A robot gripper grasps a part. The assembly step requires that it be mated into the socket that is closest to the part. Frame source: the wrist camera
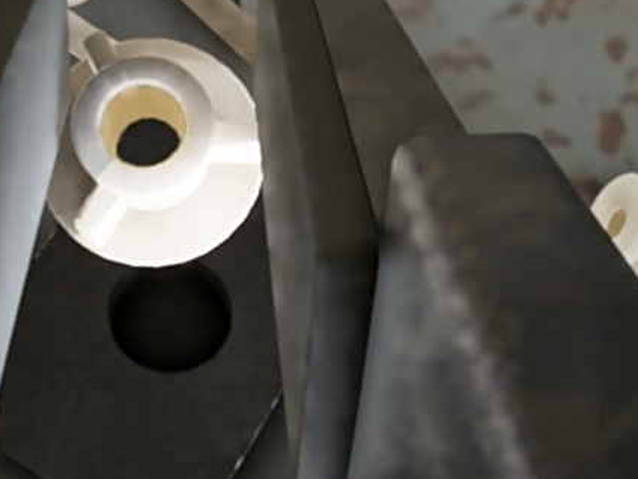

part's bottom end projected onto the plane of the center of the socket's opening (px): (170, 349)
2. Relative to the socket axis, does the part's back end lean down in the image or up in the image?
down
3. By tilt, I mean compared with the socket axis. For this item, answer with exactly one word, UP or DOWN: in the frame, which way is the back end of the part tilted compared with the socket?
DOWN
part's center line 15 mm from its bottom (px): (144, 130)
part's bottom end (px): (149, 152)
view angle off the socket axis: 15°
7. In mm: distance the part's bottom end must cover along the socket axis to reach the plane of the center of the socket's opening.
Hard to tell when looking along the axis: roughly 88 to 108 mm. A side view would help.
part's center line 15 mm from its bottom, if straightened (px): (143, 85)
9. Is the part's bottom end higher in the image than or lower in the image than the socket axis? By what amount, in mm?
lower, 7.6 mm
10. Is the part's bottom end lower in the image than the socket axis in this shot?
yes
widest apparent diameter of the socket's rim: 125 px
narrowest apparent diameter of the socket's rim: 117 px
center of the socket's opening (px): (169, 312)
